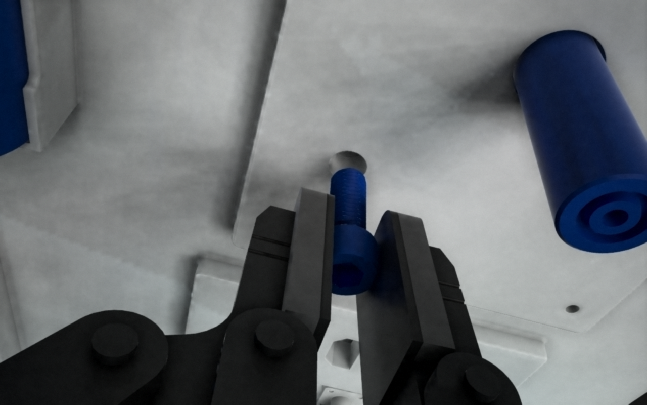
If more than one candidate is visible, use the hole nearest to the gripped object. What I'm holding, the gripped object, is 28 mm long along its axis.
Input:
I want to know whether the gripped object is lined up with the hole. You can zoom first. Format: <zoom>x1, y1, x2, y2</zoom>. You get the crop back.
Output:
<zoom>260, 100, 430, 270</zoom>
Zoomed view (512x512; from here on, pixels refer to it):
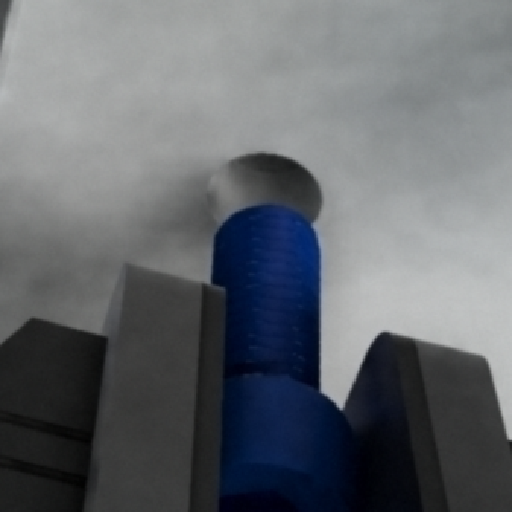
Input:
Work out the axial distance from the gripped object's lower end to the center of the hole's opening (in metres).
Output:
0.0057
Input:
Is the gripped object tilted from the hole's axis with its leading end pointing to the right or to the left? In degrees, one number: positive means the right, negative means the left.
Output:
-2.3
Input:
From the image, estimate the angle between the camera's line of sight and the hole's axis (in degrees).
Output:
40.0
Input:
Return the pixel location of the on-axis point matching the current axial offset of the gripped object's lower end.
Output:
(259, 247)
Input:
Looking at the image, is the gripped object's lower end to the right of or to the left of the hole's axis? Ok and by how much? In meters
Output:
0.0006 m right
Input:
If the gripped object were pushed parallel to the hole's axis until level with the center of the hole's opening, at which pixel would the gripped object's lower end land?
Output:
(271, 198)
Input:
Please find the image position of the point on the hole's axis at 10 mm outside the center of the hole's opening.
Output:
(255, 285)
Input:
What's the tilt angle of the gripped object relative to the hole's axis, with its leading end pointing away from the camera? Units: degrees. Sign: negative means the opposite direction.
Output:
1.2
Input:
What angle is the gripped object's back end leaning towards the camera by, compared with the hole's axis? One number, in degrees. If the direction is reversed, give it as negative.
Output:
1.2
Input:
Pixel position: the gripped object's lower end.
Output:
(266, 246)
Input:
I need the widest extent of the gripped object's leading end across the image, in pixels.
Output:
107
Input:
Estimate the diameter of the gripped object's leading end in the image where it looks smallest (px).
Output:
81
